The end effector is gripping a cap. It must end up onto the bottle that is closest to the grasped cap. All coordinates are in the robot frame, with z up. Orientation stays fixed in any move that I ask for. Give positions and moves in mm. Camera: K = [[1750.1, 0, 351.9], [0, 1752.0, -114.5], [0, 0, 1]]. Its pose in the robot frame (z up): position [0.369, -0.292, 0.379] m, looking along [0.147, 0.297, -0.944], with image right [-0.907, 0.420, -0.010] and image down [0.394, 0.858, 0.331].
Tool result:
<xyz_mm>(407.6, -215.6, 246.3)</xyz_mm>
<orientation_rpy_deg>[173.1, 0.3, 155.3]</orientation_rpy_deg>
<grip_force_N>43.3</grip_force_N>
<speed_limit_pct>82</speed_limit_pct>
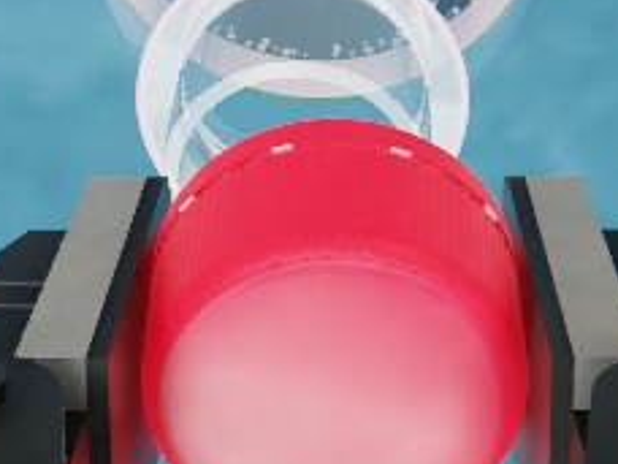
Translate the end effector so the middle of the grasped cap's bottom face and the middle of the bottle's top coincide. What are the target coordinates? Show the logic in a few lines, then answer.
Now at (407.6, -215.6, 246.3)
Move by (2.4, -3.5, -11.2)
x: 407.6 + 2.4 = 410.0
y: -215.6 - 3.5 = -219.1
z: 246.3 - 11.2 = 235.1
=> (410.0, -219.1, 235.1)

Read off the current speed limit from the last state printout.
82%
